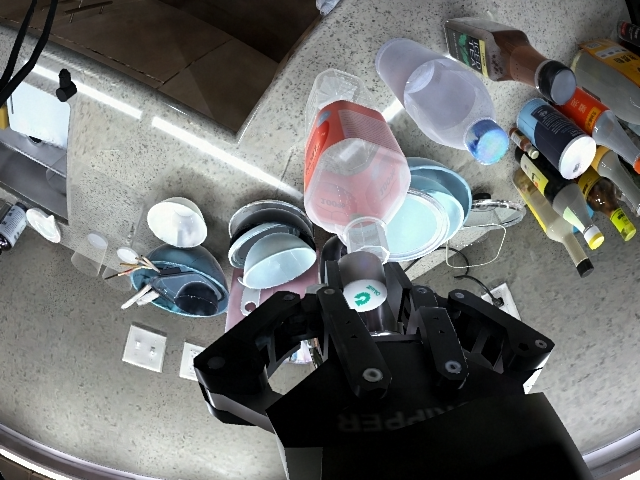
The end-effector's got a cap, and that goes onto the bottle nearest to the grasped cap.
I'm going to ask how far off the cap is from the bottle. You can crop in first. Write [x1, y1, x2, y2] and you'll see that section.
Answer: [300, 230, 420, 350]
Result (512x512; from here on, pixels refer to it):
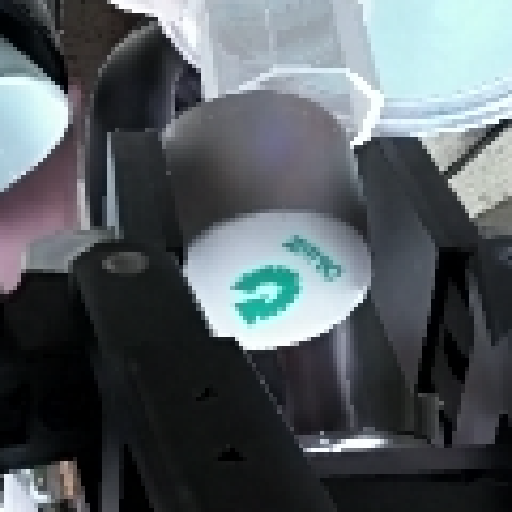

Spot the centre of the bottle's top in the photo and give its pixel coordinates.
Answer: (295, 120)

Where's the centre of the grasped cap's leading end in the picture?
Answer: (249, 172)

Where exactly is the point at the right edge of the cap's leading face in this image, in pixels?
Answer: (355, 153)

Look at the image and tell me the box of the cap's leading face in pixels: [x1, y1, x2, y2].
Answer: [143, 88, 353, 247]

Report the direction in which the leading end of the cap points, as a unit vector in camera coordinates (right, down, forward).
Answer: [0.00, -0.59, 0.81]

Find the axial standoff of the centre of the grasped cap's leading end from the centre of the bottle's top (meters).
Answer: 0.007

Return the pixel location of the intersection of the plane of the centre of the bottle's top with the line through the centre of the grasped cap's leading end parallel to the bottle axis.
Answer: (244, 137)

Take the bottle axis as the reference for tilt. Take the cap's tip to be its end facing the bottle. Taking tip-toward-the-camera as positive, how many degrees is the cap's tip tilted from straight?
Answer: -14 degrees

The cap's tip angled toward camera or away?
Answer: away

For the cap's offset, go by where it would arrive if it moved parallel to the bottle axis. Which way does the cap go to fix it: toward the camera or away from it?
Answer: Toward the camera, 2 mm.

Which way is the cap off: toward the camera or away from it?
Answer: Away from the camera, 2 mm.
